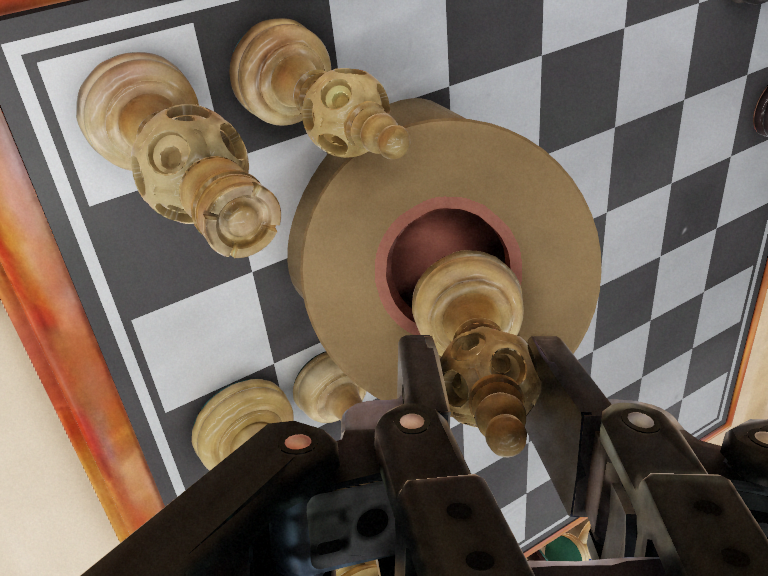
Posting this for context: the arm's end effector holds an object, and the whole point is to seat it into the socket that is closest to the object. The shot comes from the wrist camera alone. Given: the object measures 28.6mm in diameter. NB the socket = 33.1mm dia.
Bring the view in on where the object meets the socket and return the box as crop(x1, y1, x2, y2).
crop(300, 160, 650, 510)
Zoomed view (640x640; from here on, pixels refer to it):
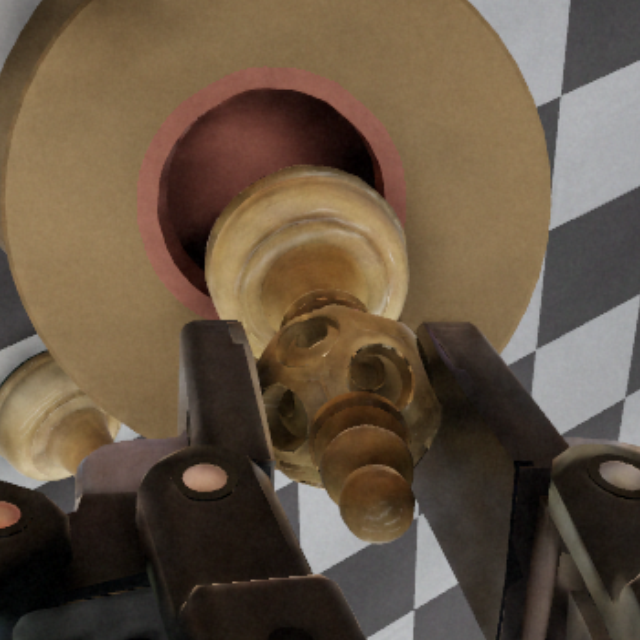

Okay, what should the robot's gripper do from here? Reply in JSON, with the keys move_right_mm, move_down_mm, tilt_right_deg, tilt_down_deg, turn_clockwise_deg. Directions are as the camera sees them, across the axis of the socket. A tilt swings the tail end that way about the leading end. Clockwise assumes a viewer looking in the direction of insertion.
{"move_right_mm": -4.9, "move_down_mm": -7.5, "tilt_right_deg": -5, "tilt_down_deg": -14, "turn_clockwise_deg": 0}
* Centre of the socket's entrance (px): [271, 203]
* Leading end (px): [305, 259]
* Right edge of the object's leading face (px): [407, 256]
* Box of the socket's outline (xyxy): [157, 88, 384, 315]
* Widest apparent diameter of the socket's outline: 228 px
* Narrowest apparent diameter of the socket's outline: 225 px
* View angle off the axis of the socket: 5 degrees
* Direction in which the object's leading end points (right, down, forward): [-0.01, -0.35, 0.94]

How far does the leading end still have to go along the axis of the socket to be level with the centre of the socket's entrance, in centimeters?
Hard to tell when looking along the axis: about 0.00 to 1.90 cm. A look from the side would help.
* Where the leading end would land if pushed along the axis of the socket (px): [304, 254]
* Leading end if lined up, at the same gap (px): [271, 206]
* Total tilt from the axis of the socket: 15 degrees
